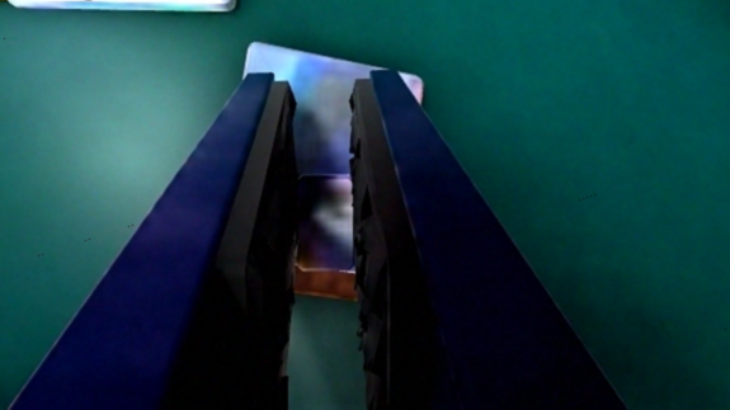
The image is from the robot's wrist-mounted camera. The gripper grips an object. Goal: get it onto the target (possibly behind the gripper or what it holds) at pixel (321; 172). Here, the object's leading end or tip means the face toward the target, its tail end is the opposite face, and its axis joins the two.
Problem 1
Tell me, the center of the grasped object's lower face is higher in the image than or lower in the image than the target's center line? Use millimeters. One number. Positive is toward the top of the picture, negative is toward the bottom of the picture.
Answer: -7
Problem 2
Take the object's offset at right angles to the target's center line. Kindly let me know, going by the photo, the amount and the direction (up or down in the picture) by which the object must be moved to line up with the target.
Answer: Up, 7 mm
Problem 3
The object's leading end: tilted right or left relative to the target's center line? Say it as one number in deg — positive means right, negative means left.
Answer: 3
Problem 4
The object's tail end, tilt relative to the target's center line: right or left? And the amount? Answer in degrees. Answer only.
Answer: 3° left
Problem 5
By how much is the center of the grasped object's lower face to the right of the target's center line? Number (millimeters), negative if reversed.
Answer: 0
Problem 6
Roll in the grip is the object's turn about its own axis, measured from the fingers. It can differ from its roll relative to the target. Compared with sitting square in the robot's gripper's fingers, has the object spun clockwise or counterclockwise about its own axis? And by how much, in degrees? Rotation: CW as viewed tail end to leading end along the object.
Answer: 1° clockwise
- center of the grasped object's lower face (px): x=325, y=220
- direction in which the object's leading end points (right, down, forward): [0.02, -0.04, 1.00]
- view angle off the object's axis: 10°
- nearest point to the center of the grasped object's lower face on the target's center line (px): x=323, y=170
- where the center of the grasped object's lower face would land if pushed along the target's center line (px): x=323, y=218
